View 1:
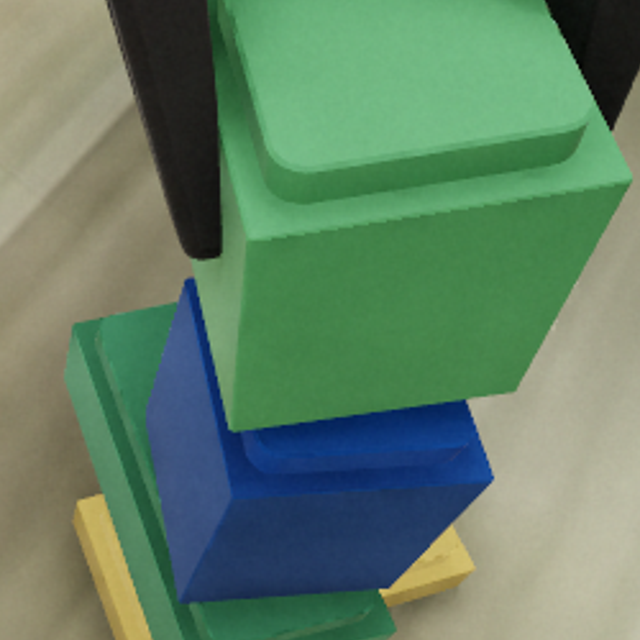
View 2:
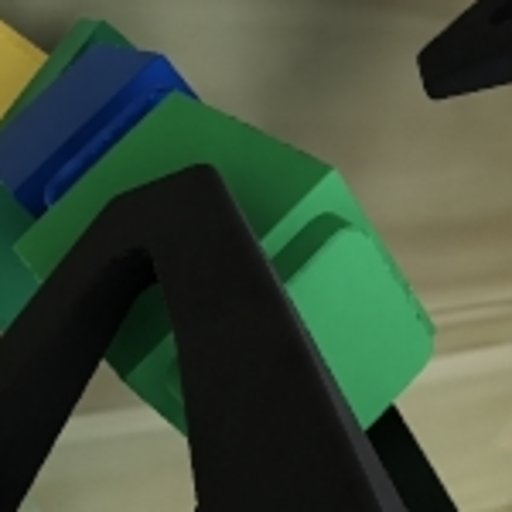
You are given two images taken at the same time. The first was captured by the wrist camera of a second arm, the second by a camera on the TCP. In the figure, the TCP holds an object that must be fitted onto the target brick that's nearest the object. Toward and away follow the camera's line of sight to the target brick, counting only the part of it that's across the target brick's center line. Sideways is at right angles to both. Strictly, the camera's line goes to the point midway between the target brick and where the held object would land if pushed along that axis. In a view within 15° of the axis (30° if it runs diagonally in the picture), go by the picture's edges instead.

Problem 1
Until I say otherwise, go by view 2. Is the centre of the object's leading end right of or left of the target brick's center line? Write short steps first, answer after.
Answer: Leading end at (154, 235), target brick at (160, 199)
Gap along the axis ≈ 5.1 mm
Pushed straight on, it lands at (143, 226)
Its miss has a component of 18.1 px left
Scale that way ≈ 6.18 px/mm
Offset = 18.1 / 6.18 = 2.9 mm
=> left
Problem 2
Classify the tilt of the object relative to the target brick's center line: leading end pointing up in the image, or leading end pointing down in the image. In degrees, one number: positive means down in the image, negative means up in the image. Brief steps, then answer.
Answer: Leading end at (154, 235)
10 mm back along its center line: (185, 260)
If it were straight, that would be at (178, 253)
The difference has a component of 8.5 px down in the image
At about 6.87 px/mm, that's 8.5 / 6.87 = 1.2 mm
Its back end leans asin(1.2 / 10) = 7° that way, so its leading end points up in the image
=> -7
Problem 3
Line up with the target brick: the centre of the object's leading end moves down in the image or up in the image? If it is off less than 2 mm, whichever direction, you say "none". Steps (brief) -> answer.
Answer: Leading end at (154, 235), target brick at (160, 199)
Gap along the axis ≈ 5.1 mm
Pushed straight on, it lands at (143, 226)
Its miss has a component of 25.0 px down in the image
Scale that way ≈ 6.29 px/mm
Offset = 25.0 / 6.29 = 4.0 mm
=> up
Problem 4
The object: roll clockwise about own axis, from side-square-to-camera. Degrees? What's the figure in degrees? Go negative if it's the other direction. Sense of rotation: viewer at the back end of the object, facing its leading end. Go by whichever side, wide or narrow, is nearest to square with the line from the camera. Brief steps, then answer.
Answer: Across its leading end, its midline runs from (78, 310) to (229, 161)
Square to the camera, that would run from (87, 317) to (222, 152)
So it's rolled about 7° clockwise
=> +7
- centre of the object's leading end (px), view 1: (335, 298)
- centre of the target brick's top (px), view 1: (343, 353)
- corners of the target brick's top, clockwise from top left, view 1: (214, 270), (418, 259), (485, 445), (258, 459)
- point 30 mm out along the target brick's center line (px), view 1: (432, 196)
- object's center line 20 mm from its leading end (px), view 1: (358, 196)
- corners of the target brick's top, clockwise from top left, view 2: (40, 200), (171, 77), (270, 200), (152, 315)
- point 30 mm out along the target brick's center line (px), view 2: (242, 252)
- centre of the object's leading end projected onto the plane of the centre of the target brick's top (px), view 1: (323, 321)
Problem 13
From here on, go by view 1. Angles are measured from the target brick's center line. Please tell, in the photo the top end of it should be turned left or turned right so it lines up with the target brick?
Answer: right
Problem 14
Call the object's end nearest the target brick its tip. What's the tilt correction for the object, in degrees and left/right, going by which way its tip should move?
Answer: 7° left
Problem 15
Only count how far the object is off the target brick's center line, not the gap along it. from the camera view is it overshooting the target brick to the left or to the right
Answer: to the left
